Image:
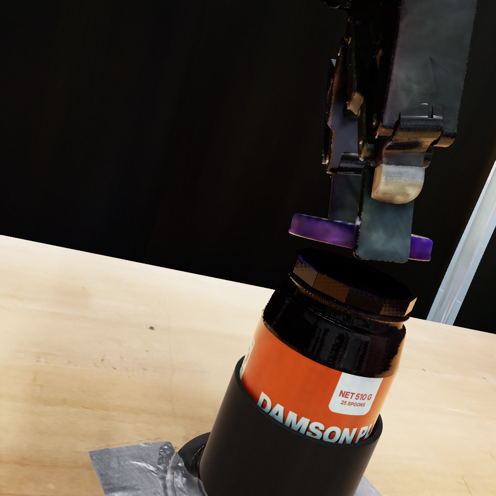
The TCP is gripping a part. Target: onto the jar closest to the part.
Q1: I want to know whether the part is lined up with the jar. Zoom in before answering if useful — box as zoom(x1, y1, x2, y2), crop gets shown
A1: zoom(200, 120, 440, 360)
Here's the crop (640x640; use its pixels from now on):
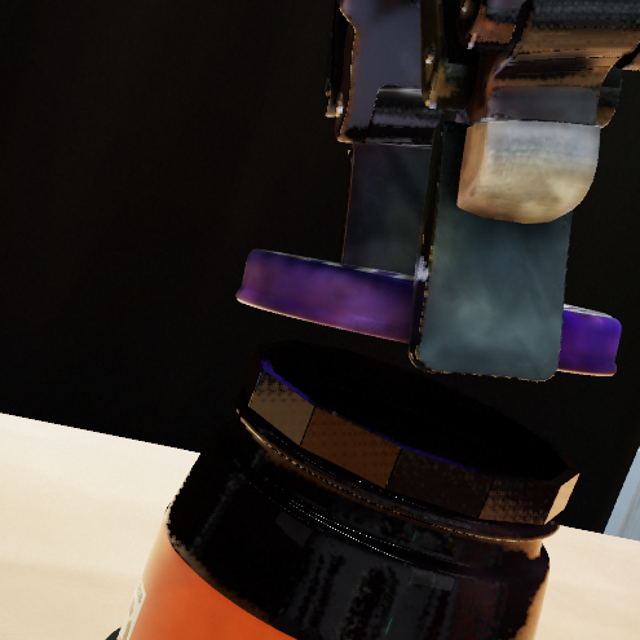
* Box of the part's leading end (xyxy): [235, 298, 614, 376]
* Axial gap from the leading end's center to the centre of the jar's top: 12.2 mm
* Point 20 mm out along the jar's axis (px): x=456, y=303
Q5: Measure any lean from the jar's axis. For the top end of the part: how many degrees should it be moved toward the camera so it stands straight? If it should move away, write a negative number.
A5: +7.1°
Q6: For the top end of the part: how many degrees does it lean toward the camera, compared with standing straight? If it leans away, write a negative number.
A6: -7.1°
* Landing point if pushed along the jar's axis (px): x=395, y=397
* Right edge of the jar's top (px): x=579, y=471
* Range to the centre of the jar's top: 25.3 cm
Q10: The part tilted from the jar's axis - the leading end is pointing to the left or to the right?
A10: Right
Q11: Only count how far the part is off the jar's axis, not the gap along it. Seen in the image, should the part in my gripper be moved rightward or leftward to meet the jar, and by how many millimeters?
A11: Rightward, 3.8 mm
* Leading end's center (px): x=420, y=335
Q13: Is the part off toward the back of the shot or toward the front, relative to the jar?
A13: Toward the back
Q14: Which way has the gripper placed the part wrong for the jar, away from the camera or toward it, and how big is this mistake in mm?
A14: Away from the camera, 1.6 mm.
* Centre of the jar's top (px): x=414, y=406
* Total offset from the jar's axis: 4.1 mm
